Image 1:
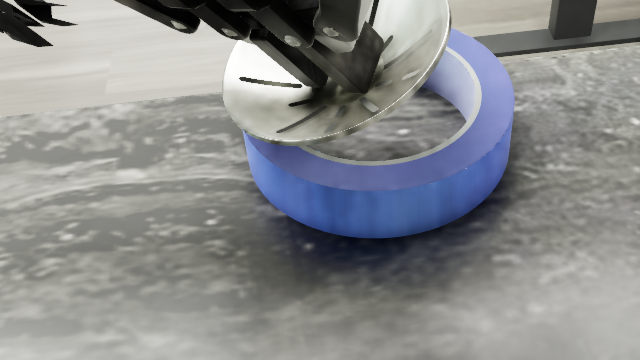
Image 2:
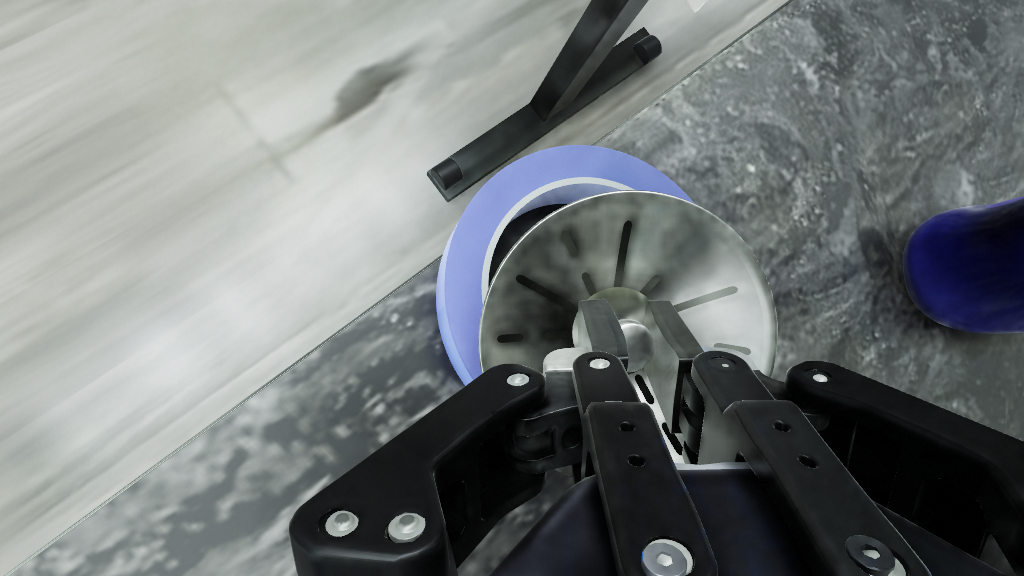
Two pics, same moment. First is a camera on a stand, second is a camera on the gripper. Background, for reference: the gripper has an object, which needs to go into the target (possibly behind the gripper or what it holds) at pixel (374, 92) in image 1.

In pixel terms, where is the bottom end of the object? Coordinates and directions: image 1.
[349, 78]
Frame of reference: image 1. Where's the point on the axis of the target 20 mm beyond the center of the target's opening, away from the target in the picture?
[373, 49]
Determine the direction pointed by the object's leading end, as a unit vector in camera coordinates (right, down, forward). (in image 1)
[0.40, 0.57, 0.72]
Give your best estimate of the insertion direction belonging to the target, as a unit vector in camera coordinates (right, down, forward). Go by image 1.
[0.08, 0.70, 0.71]
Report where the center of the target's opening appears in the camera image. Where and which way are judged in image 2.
[597, 290]
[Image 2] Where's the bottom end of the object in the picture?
[616, 330]
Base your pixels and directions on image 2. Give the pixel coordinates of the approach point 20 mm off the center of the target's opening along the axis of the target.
[622, 281]
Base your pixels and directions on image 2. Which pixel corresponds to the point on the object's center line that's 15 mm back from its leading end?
[627, 340]
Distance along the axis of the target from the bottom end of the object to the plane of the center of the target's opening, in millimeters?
16.9 mm
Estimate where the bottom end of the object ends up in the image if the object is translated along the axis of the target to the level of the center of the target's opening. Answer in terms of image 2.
[595, 334]
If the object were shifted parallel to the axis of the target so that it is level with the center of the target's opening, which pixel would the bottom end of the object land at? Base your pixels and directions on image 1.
[351, 113]
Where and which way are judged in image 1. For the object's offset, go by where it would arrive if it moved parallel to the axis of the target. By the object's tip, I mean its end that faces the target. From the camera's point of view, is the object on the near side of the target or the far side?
The near side.
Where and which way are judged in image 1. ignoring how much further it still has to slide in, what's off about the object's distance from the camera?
it's too close
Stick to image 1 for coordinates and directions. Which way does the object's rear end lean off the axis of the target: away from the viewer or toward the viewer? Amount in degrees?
6° toward
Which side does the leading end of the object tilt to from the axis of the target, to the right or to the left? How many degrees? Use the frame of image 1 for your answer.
19° right
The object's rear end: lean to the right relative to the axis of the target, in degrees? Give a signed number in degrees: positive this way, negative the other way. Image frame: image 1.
-19
